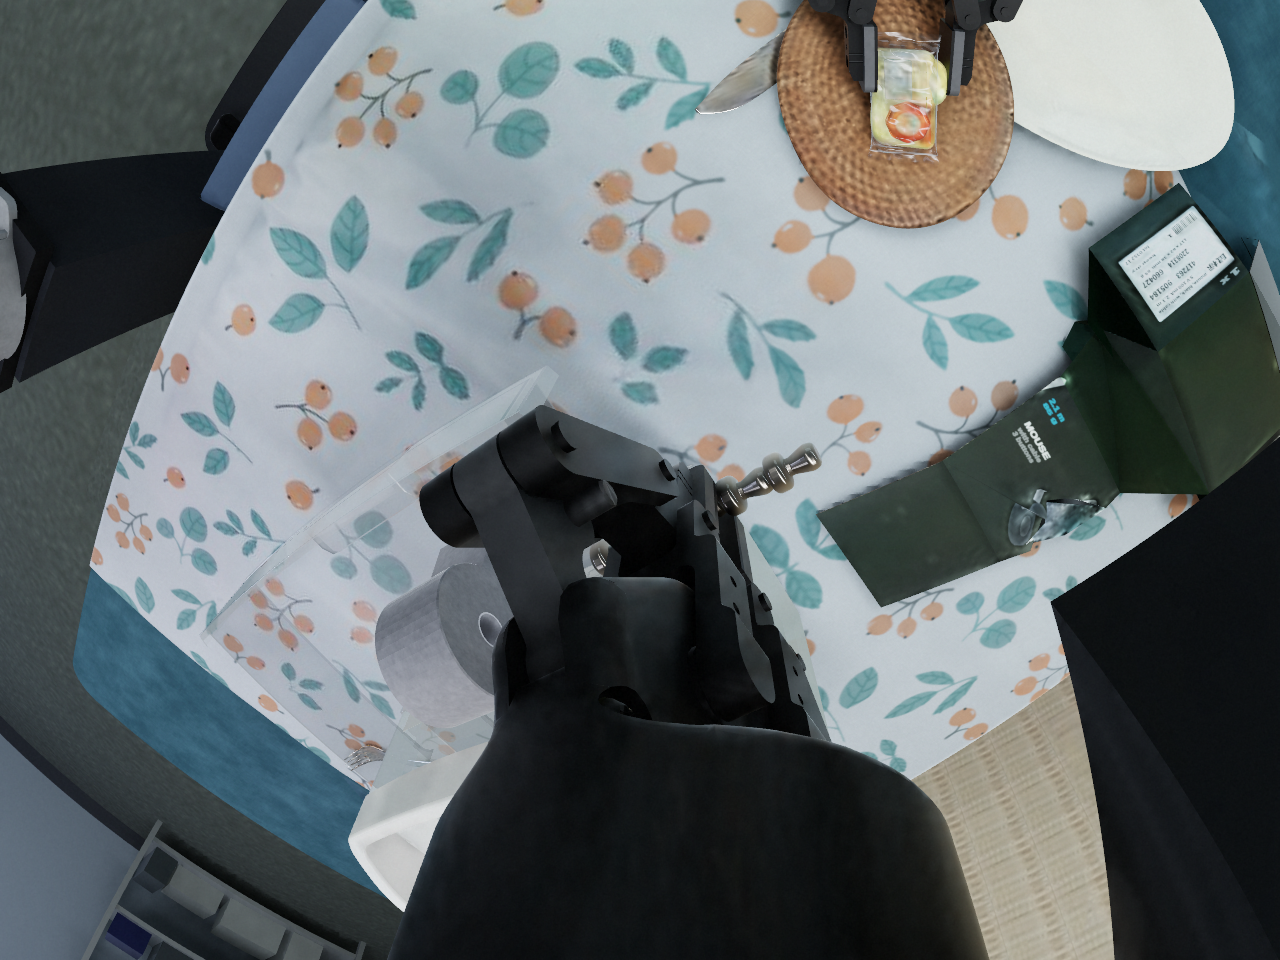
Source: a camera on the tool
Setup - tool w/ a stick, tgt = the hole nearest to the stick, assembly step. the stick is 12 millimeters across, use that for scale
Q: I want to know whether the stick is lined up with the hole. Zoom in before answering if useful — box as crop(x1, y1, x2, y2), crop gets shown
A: crop(440, 490, 690, 740)
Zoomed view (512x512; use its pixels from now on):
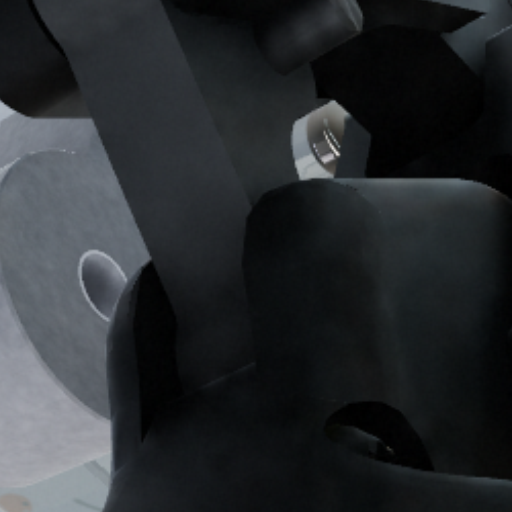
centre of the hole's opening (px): [106, 286]
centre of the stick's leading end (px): [324, 145]
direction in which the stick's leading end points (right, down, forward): [-0.81, 0.44, 0.39]
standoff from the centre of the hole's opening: 49.8 mm
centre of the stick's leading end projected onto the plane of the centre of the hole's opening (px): [94, 265]

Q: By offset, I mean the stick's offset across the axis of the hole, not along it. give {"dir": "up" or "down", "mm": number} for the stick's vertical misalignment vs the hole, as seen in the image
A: {"dir": "up", "mm": 4.3}

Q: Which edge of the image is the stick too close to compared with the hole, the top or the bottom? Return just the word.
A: top

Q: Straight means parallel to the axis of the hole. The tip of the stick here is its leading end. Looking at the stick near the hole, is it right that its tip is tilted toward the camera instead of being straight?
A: No

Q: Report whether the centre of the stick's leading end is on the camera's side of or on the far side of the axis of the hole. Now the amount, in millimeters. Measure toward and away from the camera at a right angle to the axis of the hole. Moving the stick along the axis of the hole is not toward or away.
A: camera's side, 0.3 mm
